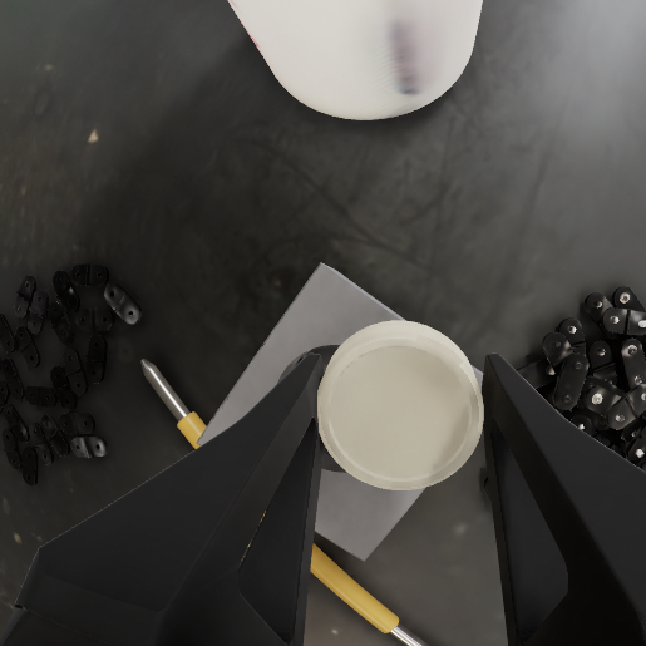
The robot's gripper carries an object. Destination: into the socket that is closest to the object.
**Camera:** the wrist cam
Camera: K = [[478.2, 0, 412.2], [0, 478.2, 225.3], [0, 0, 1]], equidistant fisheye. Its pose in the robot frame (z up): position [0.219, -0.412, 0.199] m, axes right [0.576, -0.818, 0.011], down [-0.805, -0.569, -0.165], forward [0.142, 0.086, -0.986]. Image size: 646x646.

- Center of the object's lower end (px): (400, 393)
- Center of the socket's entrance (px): (339, 410)
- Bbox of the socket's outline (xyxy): [273, 345, 407, 472]
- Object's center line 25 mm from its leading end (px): (399, 416)
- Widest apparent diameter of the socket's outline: 136 px
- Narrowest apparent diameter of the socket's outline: 124 px
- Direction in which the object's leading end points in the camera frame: [-0.01, 0.15, 0.99]
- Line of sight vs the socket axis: 15 deg
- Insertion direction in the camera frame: [-0.01, 0.17, 0.99]
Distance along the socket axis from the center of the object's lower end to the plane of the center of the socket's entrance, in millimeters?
Unclear from nearly end-on: roughly 14 to 30 mm. A look from the side would help.
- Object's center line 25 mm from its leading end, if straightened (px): (399, 414)
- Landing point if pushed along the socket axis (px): (401, 378)
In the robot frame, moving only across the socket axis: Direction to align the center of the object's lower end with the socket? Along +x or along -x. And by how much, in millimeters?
-x, 21 mm
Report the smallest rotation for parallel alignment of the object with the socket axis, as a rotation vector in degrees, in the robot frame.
[-1, 1, 0]
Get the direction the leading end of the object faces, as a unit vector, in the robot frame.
[0.02, 0.01, -1.00]
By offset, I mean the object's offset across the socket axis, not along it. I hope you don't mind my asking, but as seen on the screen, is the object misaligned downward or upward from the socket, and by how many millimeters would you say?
Upward, 11 mm
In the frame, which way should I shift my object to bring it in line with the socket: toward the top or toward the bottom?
bottom
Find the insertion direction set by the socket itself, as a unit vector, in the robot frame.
[0.00, 0.00, -1.00]
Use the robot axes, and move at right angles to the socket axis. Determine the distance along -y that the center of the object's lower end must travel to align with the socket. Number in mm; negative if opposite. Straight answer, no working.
-10
